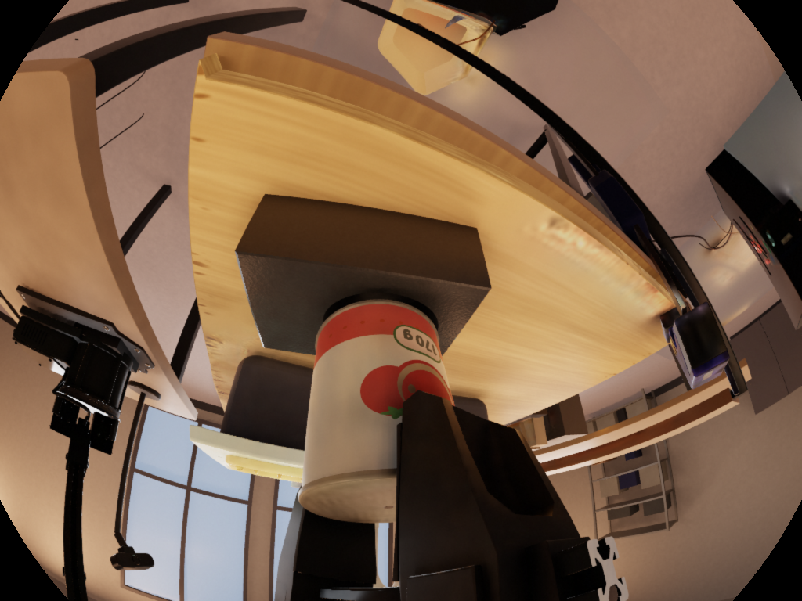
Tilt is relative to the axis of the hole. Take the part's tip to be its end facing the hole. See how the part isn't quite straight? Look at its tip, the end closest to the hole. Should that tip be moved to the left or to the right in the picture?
Right

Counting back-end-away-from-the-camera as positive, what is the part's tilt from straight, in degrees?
-16.6 degrees

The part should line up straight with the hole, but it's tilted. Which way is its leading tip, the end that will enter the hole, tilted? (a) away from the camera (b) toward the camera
a

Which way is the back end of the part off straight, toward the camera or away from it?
Toward the camera, by 16.6°.

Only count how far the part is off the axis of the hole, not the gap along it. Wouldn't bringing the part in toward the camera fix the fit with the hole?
No

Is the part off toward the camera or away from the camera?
toward the camera

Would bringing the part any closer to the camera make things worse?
Yes

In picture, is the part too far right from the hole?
No
